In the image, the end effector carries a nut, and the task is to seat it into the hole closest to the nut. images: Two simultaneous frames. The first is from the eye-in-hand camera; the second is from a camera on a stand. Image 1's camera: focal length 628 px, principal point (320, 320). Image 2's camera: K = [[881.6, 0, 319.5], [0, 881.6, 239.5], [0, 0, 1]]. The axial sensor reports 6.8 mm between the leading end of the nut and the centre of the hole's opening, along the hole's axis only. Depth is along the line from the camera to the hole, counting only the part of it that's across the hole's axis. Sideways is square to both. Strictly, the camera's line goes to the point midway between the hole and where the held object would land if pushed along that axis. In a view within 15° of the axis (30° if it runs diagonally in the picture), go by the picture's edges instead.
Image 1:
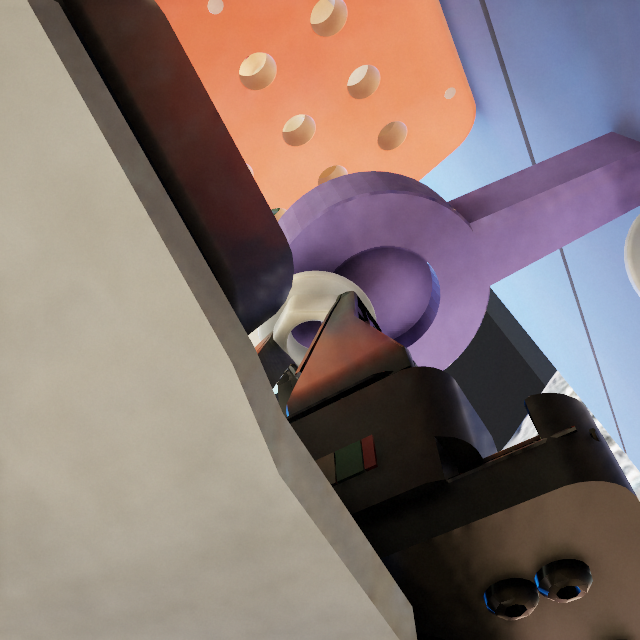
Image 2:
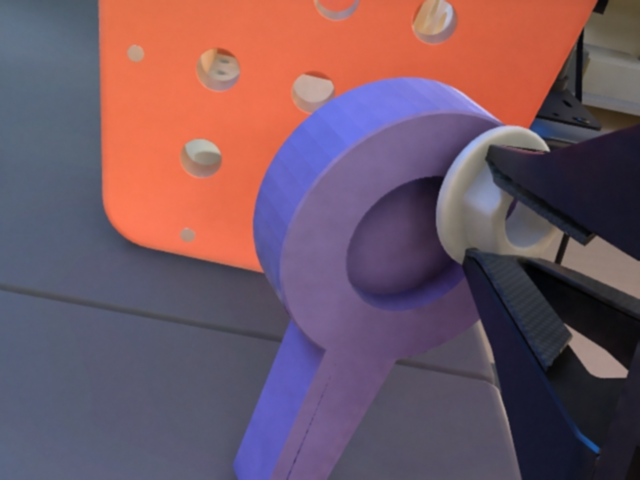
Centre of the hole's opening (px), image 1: (380, 304)
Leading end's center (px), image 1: (317, 324)
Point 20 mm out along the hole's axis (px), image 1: (399, 338)
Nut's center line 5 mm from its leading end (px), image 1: (316, 332)
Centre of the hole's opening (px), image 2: (418, 246)
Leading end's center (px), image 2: (492, 196)
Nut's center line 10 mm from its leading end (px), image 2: (524, 211)
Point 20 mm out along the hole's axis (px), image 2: (459, 293)
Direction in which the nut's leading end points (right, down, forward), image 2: [-0.52, -0.35, 0.78]
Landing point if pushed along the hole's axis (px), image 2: (477, 183)
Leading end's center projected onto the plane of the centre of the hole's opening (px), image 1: (313, 313)

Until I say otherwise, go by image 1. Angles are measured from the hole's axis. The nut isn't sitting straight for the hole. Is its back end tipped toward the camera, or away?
Toward
